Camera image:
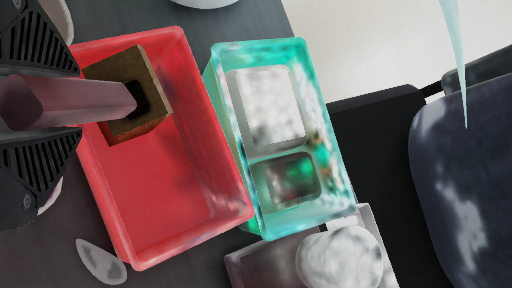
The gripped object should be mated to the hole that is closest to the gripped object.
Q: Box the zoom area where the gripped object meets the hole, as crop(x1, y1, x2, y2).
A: crop(50, 50, 160, 160)
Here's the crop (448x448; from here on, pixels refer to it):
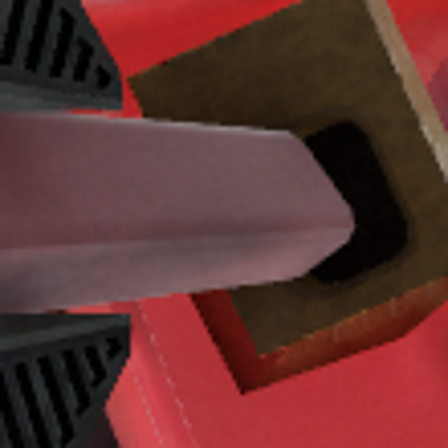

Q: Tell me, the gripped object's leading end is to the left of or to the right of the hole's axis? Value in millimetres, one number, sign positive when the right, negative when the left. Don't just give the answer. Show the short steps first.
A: Leading end at [285, 206], hole at [327, 203]
Gap along the axis ≈ 2.7 mm
Pushed straight in, it lands at [289, 205]
Its miss has a component of 37.8 px to the left
Scale that way ≈ 6.61 px/mm
Offset = 37.8 / 6.61 = 5.7 mm
=> -5.7

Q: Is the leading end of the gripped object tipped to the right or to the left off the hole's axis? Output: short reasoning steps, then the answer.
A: Leading end at [285, 206]
50 mm back along its center line: [143, 209]
If it were straight, that would be at [187, 213]
The difference has a component of 44.3 px to the left
At about 8.08 px/mm, that's 44.3 / 8.08 = 5.5 mm
Its back end leans asin(5.5 / 50) = 6° that way, so its leading end points to the right
=> right

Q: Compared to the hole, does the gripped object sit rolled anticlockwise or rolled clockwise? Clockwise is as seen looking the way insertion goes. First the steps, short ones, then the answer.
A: Across its leading end, its midline runs from [247, 152] to [323, 259]
Matched to the hole, that would run from [258, 146] to [312, 265]
So it's rolled about 12° anticlockwise
=> anticlockwise

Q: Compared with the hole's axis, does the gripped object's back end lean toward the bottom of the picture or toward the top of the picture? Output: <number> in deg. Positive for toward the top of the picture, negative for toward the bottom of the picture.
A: +1

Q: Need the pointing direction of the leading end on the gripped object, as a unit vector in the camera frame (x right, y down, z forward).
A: [0.07, -0.10, 0.99]

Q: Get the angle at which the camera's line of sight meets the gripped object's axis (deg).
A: 20 deg

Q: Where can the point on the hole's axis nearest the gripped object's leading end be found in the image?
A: [323, 203]

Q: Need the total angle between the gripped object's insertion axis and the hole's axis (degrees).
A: 6 deg
